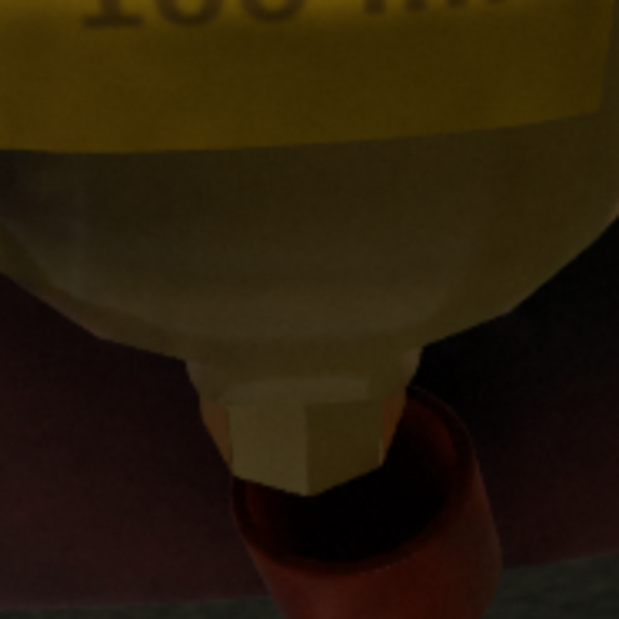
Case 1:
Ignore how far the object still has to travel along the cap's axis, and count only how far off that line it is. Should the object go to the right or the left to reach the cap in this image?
The right

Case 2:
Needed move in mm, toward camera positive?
2.1 mm

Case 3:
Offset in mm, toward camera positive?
-2.1 mm

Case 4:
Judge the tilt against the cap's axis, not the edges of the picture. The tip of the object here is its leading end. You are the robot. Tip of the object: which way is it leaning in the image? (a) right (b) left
b

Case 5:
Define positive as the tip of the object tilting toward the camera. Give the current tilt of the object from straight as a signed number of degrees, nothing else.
-6

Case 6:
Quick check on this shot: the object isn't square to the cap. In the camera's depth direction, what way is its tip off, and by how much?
Away from the camera, 6°

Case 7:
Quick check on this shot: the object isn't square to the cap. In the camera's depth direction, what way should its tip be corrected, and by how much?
Toward the camera, 6°
